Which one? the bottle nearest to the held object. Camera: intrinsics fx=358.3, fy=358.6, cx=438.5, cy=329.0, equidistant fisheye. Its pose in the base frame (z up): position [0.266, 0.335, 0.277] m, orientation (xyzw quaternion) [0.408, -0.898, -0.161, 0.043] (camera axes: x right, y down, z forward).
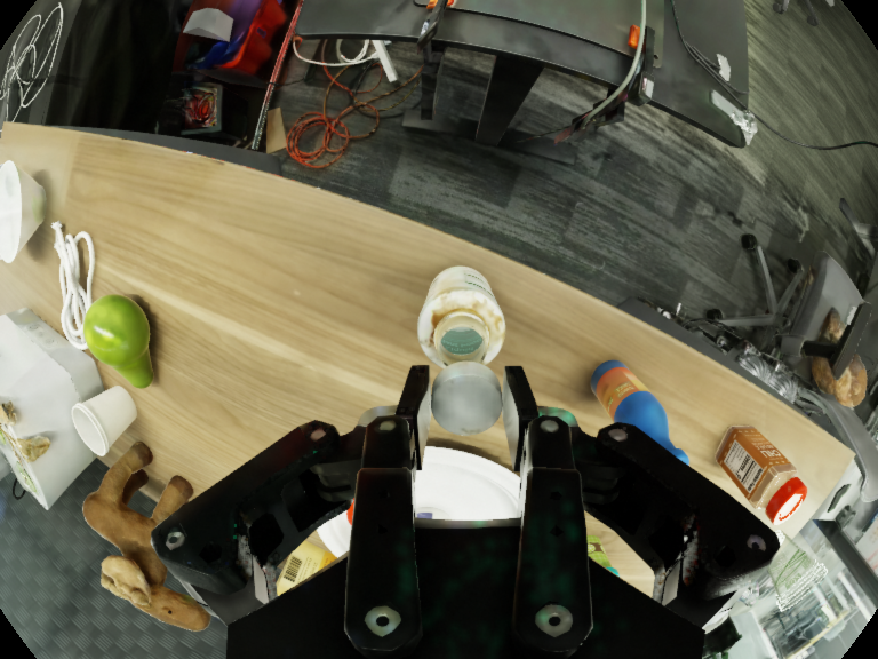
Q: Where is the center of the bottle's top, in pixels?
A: x=462, y=348

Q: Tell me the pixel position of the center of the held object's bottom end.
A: x=466, y=392

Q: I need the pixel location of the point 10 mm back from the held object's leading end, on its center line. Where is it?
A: x=466, y=405

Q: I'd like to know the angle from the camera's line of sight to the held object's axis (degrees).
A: 29 degrees

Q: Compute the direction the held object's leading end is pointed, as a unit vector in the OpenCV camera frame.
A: [0.05, -0.32, 0.94]

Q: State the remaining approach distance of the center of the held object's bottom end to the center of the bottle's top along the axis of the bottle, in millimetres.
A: 16 mm

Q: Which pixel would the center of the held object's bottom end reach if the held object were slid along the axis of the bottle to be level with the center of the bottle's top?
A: x=465, y=374

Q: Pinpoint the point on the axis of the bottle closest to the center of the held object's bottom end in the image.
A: x=462, y=364

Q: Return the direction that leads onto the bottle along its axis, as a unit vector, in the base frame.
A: [0.00, 0.00, -1.00]

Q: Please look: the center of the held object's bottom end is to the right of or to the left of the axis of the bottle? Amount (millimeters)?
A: Right, 1 mm

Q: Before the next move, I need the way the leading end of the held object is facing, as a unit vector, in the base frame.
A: [0.00, 0.00, -1.00]

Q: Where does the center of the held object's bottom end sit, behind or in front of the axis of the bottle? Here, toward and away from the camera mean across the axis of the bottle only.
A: Behind

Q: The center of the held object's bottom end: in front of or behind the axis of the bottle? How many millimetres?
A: Behind, 12 mm

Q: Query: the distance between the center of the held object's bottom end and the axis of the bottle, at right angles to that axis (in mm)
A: 12 mm
